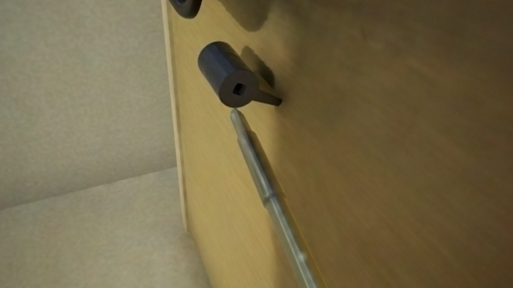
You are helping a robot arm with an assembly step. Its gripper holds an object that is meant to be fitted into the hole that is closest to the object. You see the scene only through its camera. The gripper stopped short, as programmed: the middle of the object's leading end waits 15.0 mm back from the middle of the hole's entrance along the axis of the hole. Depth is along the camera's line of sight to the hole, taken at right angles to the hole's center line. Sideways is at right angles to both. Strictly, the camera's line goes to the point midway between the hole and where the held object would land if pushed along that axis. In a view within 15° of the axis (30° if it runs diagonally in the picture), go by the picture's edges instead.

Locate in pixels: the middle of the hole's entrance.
(239, 89)

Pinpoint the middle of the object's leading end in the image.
(234, 109)

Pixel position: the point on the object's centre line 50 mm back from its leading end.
(268, 187)

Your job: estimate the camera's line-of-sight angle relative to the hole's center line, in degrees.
38°

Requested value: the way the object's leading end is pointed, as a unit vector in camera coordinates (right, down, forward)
[-0.26, -0.54, 0.80]

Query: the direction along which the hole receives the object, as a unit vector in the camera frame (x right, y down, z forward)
[-0.39, -0.55, 0.74]

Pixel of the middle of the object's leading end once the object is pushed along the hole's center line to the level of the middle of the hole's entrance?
(221, 92)

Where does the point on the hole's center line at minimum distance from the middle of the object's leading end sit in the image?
(252, 106)

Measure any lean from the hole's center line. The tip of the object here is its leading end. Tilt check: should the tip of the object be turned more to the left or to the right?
left

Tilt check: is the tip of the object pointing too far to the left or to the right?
right

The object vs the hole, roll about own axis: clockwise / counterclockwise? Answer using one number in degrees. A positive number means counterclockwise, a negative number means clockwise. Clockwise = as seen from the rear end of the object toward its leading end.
-14

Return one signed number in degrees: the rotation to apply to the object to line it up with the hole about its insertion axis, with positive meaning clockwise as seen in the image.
-14

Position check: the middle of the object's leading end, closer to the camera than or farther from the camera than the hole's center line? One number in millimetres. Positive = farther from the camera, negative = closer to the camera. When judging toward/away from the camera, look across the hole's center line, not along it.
-4.7

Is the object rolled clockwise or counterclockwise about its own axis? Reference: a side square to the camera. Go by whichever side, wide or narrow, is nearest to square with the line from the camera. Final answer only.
Counterclockwise

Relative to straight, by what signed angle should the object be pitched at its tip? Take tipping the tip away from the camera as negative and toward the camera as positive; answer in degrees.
+6°

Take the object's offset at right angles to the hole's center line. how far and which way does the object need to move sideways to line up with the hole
7.2 mm right

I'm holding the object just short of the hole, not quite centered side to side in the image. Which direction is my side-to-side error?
Leftward.

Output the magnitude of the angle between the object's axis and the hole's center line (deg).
9°
